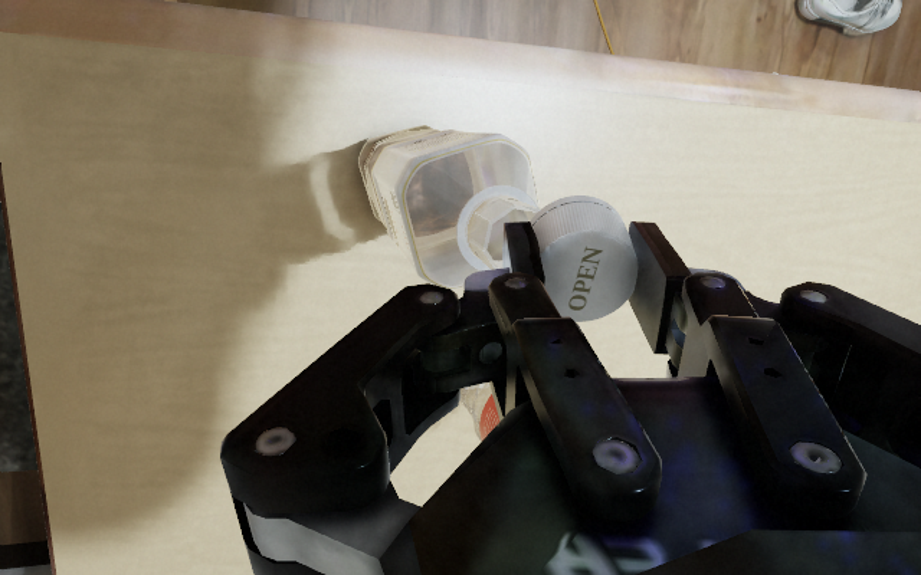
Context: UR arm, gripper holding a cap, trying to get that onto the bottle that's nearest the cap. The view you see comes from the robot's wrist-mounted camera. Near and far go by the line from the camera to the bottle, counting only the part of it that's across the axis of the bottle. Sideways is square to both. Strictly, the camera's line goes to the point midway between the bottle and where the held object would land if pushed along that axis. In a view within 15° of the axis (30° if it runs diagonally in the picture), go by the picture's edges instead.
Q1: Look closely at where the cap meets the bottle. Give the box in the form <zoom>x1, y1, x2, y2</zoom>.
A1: <zoom>440, 110, 650, 320</zoom>
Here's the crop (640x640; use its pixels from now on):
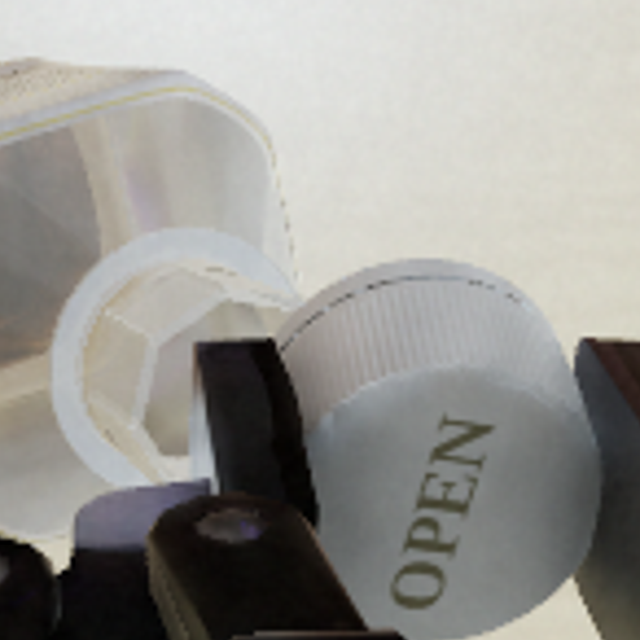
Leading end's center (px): (407,402)
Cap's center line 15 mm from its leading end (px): (430,479)
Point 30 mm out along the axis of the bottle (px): (355,467)
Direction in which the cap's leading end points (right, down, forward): [0.02, -0.53, 0.84]
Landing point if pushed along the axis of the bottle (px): (323,362)

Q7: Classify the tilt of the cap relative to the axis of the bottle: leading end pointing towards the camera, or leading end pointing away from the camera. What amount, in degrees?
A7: 7 degrees away

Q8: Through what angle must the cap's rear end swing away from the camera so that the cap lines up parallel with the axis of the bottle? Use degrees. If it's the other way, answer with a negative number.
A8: 7

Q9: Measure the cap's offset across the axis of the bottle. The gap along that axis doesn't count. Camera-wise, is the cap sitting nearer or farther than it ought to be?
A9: farther

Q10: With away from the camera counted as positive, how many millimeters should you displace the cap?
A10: -6.5 mm

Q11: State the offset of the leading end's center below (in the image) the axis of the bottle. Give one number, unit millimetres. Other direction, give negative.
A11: -7.8

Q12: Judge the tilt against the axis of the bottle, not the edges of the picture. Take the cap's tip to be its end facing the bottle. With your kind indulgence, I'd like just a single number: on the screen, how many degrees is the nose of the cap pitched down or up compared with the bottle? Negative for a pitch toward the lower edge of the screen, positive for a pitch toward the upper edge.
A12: +21°
